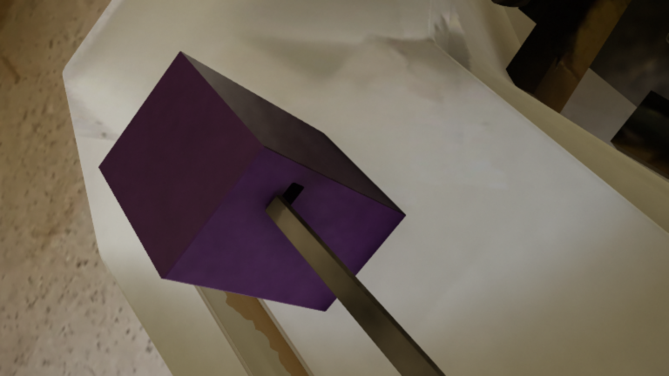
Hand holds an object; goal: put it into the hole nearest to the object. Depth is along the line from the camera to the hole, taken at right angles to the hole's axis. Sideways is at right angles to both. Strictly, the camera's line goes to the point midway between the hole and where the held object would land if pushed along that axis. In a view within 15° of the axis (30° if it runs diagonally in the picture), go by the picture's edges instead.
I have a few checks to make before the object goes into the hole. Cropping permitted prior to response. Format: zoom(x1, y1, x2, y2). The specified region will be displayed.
zoom(190, 130, 340, 280)
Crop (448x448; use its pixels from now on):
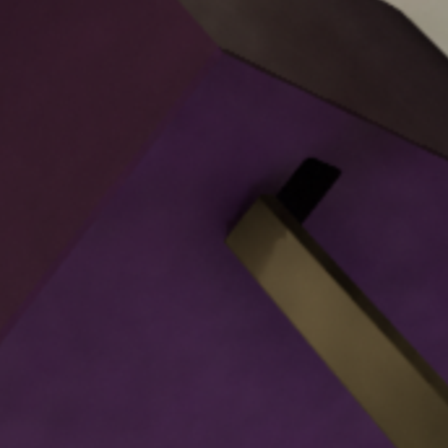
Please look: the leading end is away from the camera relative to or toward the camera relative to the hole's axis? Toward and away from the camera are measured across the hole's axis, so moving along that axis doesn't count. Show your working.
Leading end at (248, 217), hole at (294, 203)
Gap along the axis ≈ 0.8 mm
Pushed straight in, it lands at (244, 212)
Its miss has a component of 24.5 px toward the camera
Scale that way ≈ 6.82 px/mm
Offset = 24.5 / 6.82 = 3.6 mm
Final answer: toward
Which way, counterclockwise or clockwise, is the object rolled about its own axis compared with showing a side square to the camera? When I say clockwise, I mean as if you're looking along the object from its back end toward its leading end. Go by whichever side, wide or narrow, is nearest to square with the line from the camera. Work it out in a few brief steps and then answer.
Across its leading end, its midline runs from (229, 241) to (267, 194)
Square to the camera, that would run from (223, 239) to (273, 196)
So it's rolled about 26° counterclockwise
Final answer: counterclockwise
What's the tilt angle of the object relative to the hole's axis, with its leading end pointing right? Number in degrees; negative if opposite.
-1
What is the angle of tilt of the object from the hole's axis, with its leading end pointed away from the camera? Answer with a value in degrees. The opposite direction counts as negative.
-16
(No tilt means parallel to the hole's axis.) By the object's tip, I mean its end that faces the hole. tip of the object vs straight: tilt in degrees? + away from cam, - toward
-16°
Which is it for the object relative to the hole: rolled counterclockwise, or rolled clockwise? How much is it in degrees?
counterclockwise, 7°
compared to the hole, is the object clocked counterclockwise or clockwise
counterclockwise
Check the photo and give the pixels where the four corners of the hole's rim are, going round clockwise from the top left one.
(307, 154), (344, 170), (281, 250), (243, 236)
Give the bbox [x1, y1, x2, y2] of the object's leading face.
[221, 193, 275, 241]
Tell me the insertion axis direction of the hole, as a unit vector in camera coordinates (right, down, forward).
[-0.54, -0.58, 0.60]
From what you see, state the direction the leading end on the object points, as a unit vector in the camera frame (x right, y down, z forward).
[-0.64, -0.69, 0.35]
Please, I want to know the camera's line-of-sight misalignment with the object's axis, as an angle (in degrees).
67°
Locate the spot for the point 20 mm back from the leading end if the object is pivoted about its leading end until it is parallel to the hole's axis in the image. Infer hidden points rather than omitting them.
(361, 356)
